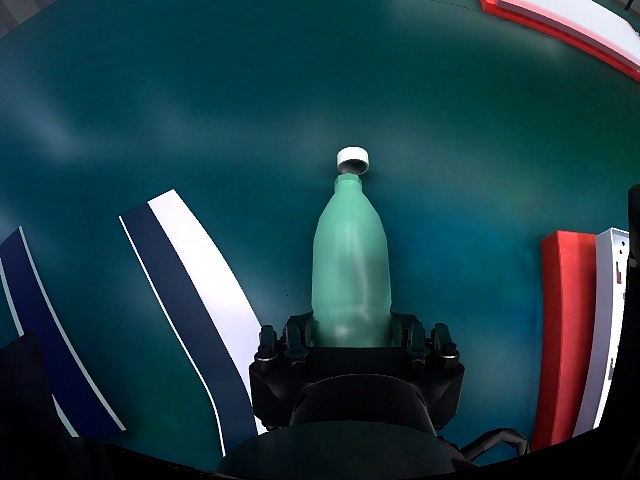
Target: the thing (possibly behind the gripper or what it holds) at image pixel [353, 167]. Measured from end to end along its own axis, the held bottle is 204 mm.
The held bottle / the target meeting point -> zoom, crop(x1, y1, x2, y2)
crop(260, 130, 420, 290)
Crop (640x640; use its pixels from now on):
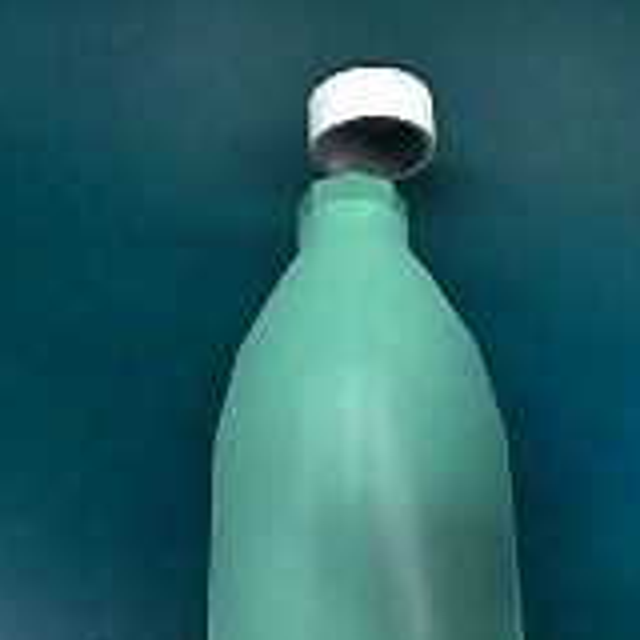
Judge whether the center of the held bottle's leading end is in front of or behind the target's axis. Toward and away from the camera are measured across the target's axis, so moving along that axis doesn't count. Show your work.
Leading end at x=351, y=206, target at x=373, y=150
Gap along the axis ≈ 18.4 mm
Pushed straight in, it lands at x=349, y=140
Its miss has a component of 10.9 px toward the viewer
Scale that way ≈ 2.25 px/mm
Offset = 10.9 / 2.25 = 4.8 mm
Final answer: In front
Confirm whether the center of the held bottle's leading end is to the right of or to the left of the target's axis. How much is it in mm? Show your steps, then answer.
Leading end at x=351, y=206, target at x=373, y=150
Gap along the axis ≈ 18.4 mm
Pushed straight in, it lands at x=349, y=140
Its miss has a component of 23.7 px to the left
Scale that way ≈ 4.14 px/mm
Offset = 23.7 / 4.14 = 5.7 mm
Final answer: Left, 5.7 mm
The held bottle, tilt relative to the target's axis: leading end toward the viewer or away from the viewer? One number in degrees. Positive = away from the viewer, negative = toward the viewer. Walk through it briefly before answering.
If it were straight, the held bottle would be seen about 60° from end-on
It's seen about 51° from end-on
Its tail end leans 60 - 51 = 9° toward the viewer, so its leading end points away from the viewer
Final answer: 9
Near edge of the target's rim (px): x=372, y=120
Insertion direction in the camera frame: [0.00, -0.94, 0.33]
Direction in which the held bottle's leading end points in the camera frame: [0.02, -0.88, 0.47]
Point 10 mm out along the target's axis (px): x=375, y=185
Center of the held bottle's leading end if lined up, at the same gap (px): x=376, y=215
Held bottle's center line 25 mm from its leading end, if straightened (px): x=355, y=302
